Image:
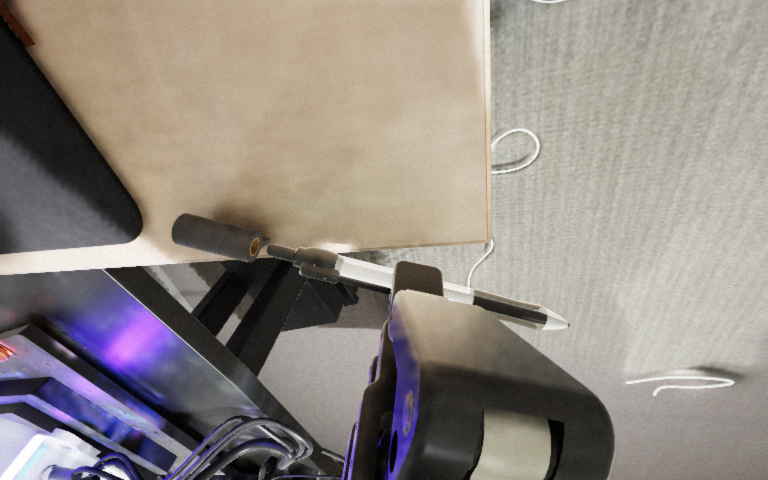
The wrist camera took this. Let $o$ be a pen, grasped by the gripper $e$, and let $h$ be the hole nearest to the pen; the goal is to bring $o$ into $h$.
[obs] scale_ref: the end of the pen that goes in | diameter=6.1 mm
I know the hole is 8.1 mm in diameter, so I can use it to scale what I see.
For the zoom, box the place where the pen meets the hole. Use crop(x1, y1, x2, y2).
crop(210, 190, 330, 310)
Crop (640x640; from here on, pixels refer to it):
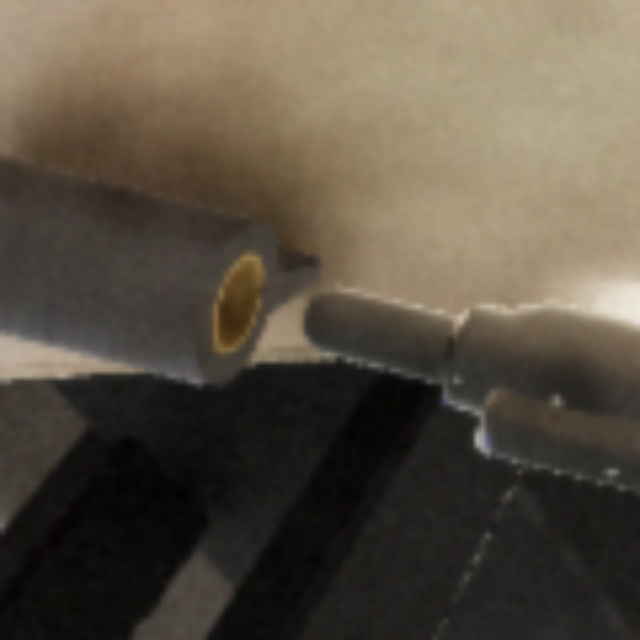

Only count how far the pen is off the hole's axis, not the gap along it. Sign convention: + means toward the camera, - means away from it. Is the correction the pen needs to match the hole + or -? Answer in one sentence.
The correction is -.

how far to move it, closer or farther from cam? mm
farther, 2.6 mm
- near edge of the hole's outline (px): (220, 299)

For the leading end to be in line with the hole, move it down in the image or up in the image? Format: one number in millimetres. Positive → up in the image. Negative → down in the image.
-0.6
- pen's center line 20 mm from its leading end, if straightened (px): (532, 370)
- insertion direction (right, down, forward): [-0.97, -0.24, 0.01]
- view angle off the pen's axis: 71°
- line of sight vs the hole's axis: 68°
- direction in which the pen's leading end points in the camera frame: [-0.97, -0.24, 0.01]
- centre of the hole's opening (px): (238, 303)
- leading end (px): (311, 315)
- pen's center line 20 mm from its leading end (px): (532, 370)
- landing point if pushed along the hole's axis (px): (229, 294)
